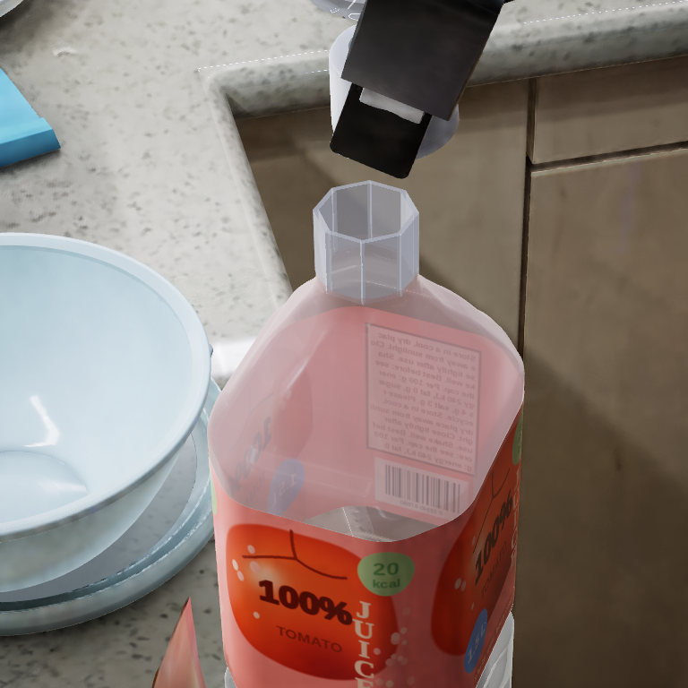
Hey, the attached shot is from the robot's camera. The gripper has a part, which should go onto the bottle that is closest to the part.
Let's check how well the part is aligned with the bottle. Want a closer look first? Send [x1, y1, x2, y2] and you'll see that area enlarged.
[230, 40, 550, 360]
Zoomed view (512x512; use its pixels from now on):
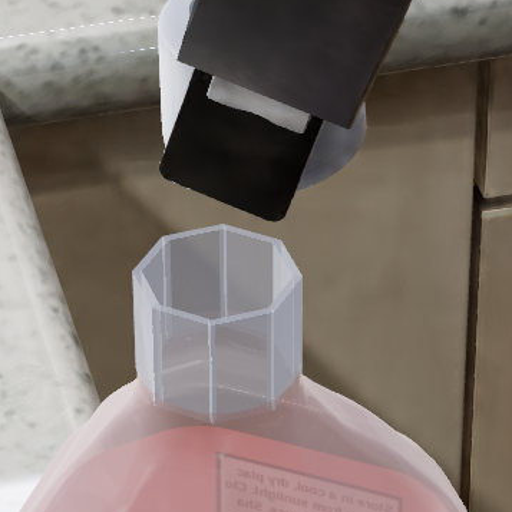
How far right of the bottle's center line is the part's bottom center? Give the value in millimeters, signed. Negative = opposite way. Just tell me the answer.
7.9
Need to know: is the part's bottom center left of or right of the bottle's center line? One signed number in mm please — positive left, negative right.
-7.9
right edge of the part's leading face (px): (367, 123)
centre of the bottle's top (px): (217, 273)
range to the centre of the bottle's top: 54.1 cm
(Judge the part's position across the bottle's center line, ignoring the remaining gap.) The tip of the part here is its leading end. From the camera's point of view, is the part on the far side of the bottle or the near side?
The far side
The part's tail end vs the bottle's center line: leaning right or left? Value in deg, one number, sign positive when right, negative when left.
-5
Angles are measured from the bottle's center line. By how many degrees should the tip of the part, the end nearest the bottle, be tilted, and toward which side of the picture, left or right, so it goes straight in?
5° to the left
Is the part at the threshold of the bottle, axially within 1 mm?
no
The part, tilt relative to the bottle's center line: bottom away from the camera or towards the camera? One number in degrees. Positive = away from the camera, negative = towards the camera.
5
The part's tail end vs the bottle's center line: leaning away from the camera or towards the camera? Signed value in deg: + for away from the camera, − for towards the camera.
-5
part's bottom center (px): (265, 131)
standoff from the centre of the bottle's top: 19.4 mm
